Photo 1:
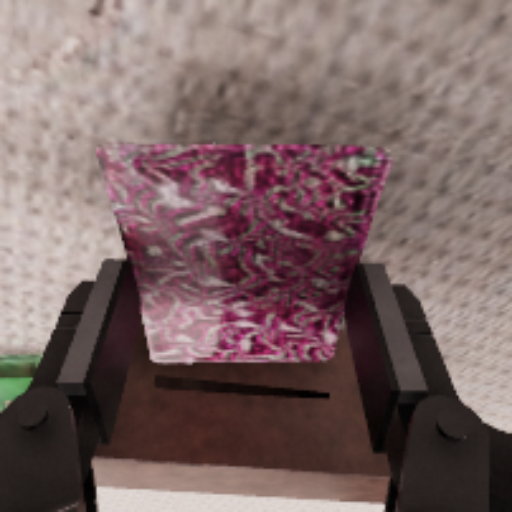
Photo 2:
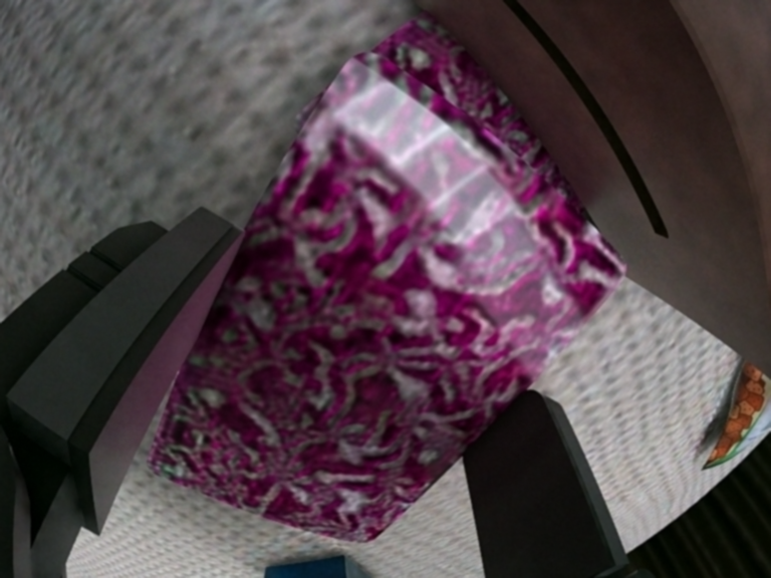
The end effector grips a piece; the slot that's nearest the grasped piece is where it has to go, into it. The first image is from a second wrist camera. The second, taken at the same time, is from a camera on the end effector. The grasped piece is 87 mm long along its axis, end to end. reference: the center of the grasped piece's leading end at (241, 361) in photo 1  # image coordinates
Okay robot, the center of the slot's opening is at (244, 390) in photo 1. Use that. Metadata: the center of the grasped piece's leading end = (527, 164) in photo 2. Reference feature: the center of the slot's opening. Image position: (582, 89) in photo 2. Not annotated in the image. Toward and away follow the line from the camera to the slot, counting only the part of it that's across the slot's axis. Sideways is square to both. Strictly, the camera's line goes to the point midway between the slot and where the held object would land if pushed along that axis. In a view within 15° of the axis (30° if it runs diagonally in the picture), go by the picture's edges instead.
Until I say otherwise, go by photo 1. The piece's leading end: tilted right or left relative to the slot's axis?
Right
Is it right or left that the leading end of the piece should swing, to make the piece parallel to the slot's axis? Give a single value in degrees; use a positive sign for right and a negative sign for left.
-10
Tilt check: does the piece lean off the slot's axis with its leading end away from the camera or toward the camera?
Away
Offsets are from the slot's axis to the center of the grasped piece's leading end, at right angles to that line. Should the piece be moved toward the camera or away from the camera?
toward the camera
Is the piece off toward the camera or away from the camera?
away from the camera
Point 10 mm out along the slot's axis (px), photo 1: (250, 376)
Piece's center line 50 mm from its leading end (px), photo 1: (242, 265)
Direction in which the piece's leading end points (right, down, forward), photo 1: [0.02, 0.72, 0.70]
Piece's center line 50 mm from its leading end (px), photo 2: (343, 417)
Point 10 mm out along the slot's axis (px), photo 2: (538, 129)
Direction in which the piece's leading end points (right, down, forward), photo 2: [0.55, -0.80, -0.24]
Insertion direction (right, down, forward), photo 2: [0.71, -0.67, -0.22]
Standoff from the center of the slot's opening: 14 mm
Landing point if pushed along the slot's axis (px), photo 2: (586, 109)
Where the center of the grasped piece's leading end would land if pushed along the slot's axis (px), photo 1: (233, 381)
